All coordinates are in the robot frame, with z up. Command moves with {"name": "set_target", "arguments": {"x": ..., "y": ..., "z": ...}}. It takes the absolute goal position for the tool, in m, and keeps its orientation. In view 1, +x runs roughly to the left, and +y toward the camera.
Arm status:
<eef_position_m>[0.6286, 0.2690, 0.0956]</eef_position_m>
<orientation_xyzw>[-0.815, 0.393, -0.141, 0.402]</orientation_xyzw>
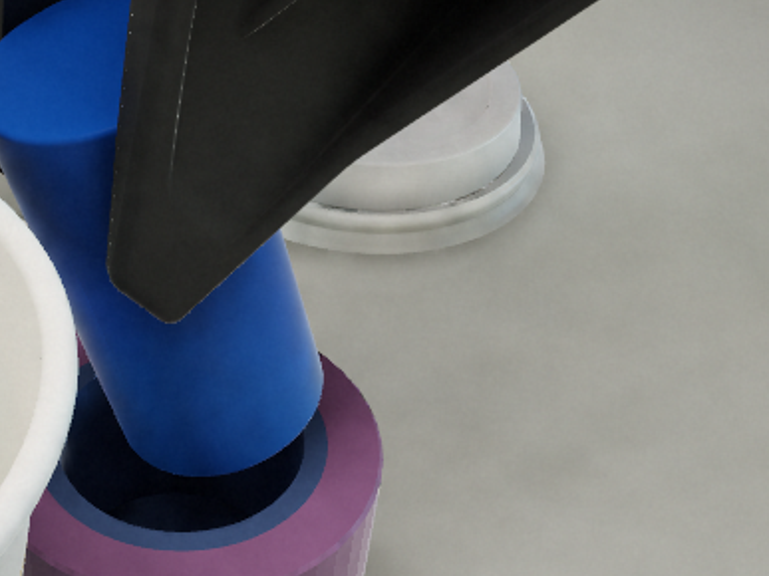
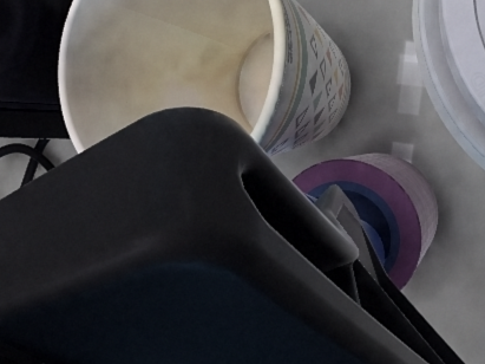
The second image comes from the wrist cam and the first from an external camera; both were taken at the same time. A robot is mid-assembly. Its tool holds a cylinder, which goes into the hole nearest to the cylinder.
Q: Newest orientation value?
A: [-0.815, 0.393, -0.141, 0.402]

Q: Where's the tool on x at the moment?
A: 0.6286
